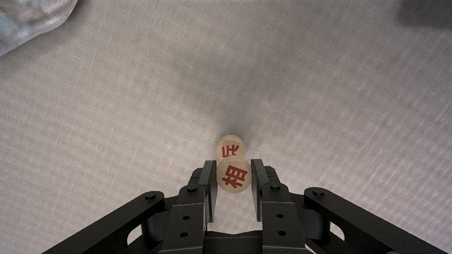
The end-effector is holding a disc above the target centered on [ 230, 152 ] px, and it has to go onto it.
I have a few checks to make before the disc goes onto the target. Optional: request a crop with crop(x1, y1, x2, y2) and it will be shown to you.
crop(180, 110, 280, 210)
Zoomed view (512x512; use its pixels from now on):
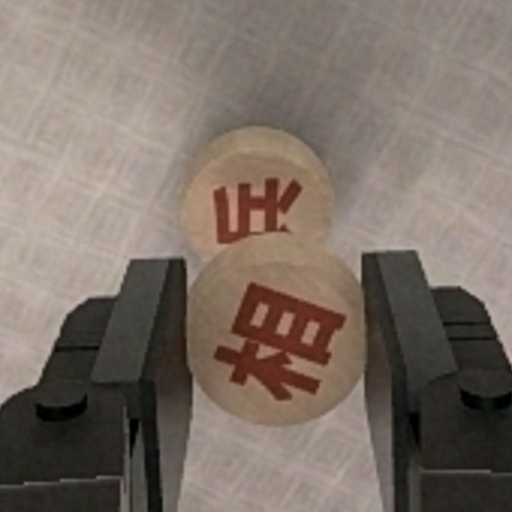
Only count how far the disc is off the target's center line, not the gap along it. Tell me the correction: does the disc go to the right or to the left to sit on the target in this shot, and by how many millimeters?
To the left, 2.4 millimeters
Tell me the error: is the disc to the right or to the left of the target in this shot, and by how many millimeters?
To the right, 2.4 millimeters
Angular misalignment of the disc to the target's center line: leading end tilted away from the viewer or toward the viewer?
away
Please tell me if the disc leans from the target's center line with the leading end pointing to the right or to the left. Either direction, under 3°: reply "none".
none
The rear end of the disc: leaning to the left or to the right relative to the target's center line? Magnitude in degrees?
left, 1°
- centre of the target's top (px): (257, 218)
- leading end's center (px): (276, 312)
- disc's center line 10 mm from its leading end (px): (276, 343)
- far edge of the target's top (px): (259, 285)
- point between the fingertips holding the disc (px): (275, 347)
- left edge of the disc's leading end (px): (189, 313)
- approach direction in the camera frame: [0.01, -0.34, 0.94]
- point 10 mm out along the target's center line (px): (257, 248)
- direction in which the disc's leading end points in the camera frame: [0.03, -0.22, 0.98]
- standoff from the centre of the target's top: 2.87 cm
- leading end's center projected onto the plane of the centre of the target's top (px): (272, 218)
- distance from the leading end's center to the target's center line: 0.24 cm
